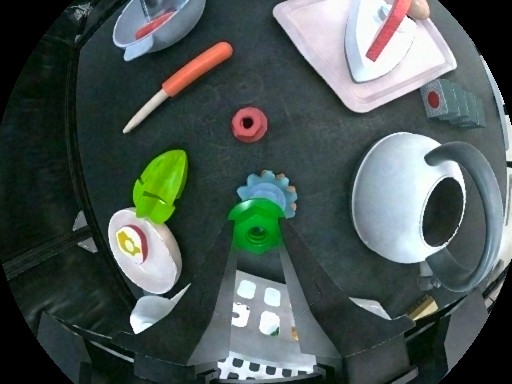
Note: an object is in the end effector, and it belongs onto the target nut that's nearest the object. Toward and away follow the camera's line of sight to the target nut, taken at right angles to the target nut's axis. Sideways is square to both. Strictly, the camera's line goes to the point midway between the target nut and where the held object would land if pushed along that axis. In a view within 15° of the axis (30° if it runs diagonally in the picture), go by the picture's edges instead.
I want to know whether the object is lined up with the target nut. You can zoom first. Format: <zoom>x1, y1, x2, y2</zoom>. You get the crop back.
<zoom>200, 160, 300, 260</zoom>
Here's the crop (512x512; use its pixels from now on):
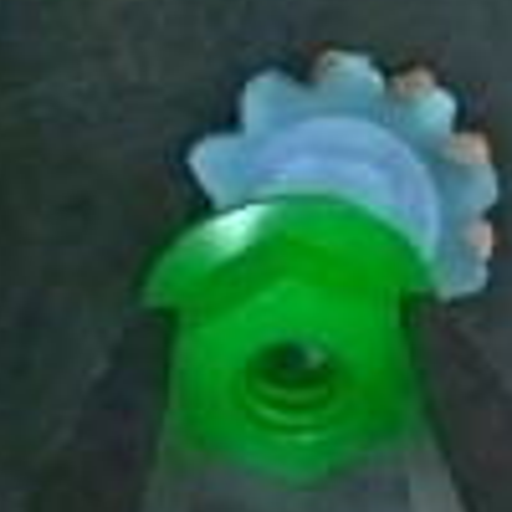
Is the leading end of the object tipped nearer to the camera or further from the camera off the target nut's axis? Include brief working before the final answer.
Leading end at (290, 323)
10 mm back along its center line: (293, 378)
If it were straight, that would be at (275, 356)
The difference has a component of 14.2 px further from the camera
At about 8.61 px/mm, that's 14.2 / 8.61 = 1.6 mm
Its tail end leans asin(1.6 / 10) = 9° that way, so its leading end points nearer to the camera
Answer: nearer
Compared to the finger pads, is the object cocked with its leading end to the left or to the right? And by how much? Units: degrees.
0°
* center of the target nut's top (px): (327, 235)
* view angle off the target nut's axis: 17°
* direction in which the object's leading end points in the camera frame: [-0.03, -0.44, 0.90]
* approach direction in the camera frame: [0.16, -0.18, 0.97]
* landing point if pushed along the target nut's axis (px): (329, 239)
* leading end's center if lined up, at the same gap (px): (288, 319)
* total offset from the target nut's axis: 0.6 mm
